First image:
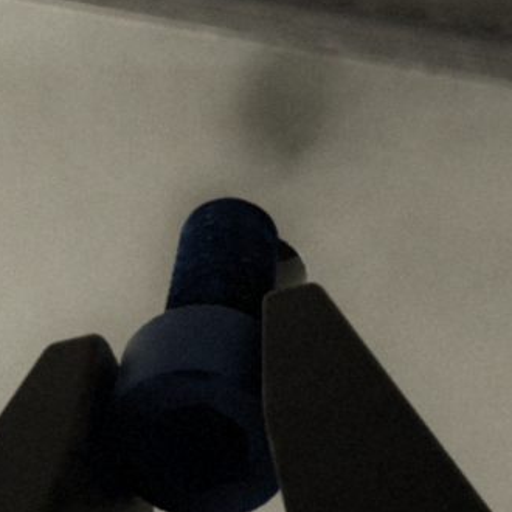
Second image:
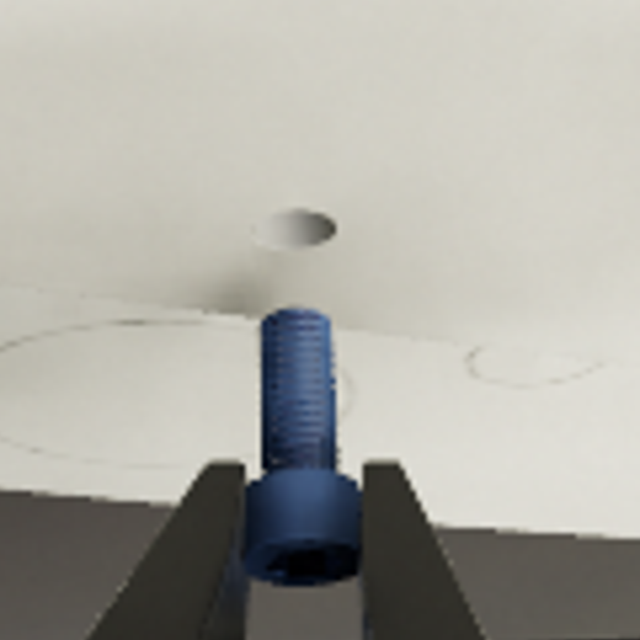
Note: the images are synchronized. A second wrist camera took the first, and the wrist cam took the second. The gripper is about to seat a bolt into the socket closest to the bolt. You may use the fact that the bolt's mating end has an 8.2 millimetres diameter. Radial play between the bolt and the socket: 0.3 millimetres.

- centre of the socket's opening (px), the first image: (257, 279)
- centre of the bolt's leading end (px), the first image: (230, 236)
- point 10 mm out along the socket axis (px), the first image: (245, 328)
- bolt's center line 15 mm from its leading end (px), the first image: (215, 336)
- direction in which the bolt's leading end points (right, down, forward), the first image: [0.18, -0.42, 0.89]
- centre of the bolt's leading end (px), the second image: (295, 326)
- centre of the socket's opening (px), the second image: (294, 231)
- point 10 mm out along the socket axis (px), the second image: (298, 315)
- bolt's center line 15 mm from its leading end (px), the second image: (300, 448)
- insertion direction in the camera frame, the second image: [-0.04, -0.91, 0.42]
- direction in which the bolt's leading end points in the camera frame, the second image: [-0.02, -0.85, 0.53]
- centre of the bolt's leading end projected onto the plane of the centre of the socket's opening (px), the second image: (292, 263)
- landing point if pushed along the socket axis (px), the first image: (240, 202)

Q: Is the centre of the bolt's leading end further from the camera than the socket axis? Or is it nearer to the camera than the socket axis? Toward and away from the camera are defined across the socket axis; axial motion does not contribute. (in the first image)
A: nearer

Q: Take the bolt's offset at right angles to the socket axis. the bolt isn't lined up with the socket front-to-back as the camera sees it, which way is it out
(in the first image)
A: forward, toward the camera

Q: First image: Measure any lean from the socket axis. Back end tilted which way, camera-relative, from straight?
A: Away from the camera.

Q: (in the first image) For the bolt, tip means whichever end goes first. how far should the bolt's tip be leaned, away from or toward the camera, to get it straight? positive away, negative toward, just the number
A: +6°

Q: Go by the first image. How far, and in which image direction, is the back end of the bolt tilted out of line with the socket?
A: 4° to the right

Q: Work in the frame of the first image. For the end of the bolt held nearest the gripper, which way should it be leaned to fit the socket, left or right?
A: left

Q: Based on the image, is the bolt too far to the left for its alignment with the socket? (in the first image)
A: Yes

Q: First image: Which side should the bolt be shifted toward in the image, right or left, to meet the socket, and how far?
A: Right, 3 mm

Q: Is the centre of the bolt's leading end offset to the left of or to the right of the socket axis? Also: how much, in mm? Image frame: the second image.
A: 0 mm
